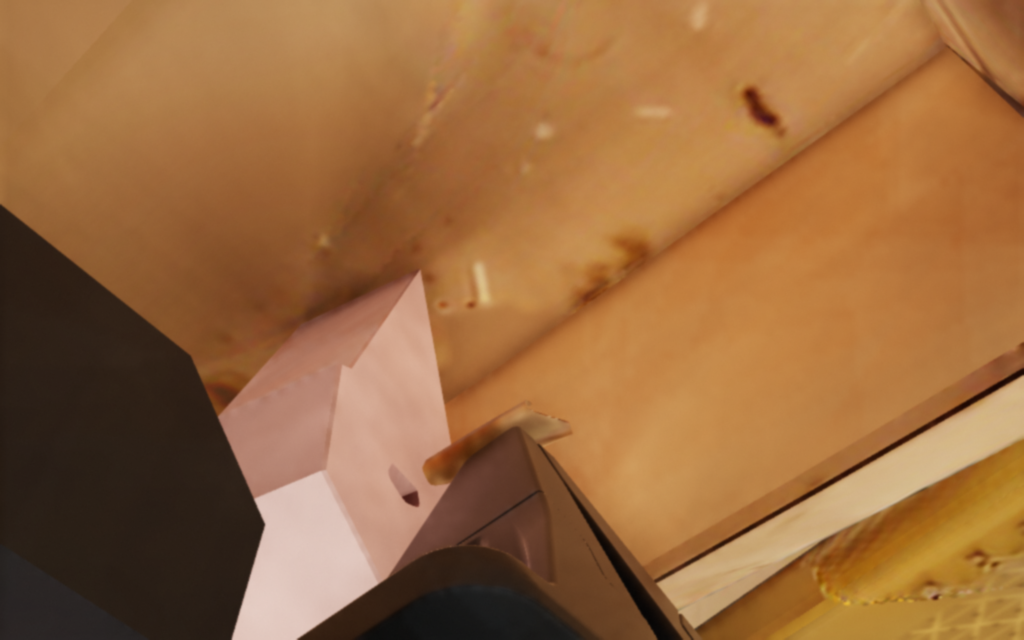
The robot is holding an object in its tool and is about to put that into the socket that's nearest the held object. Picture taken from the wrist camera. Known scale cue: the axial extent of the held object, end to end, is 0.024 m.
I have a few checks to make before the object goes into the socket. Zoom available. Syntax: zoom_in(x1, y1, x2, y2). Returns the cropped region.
zoom_in(320, 330, 610, 620)
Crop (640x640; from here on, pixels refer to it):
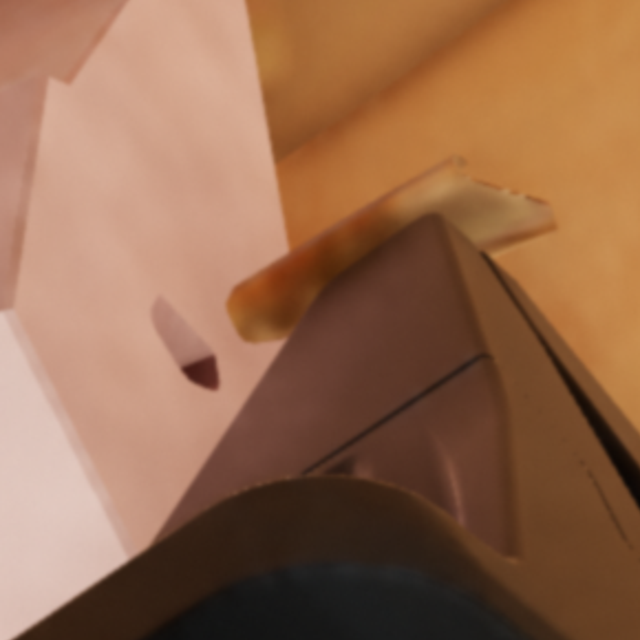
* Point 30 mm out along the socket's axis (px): [564, 196]

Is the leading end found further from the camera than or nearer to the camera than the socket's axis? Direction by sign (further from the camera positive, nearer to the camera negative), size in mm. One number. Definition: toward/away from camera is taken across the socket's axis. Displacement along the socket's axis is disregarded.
-0.1
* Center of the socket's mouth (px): [185, 348]
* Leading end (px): [234, 317]

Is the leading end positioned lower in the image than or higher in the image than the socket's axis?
Higher

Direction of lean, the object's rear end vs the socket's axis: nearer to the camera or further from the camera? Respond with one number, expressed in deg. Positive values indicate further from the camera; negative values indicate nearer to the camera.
5
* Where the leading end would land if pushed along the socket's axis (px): [181, 338]
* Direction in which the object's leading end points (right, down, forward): [-0.90, 0.40, 0.20]
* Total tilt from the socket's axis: 5 degrees
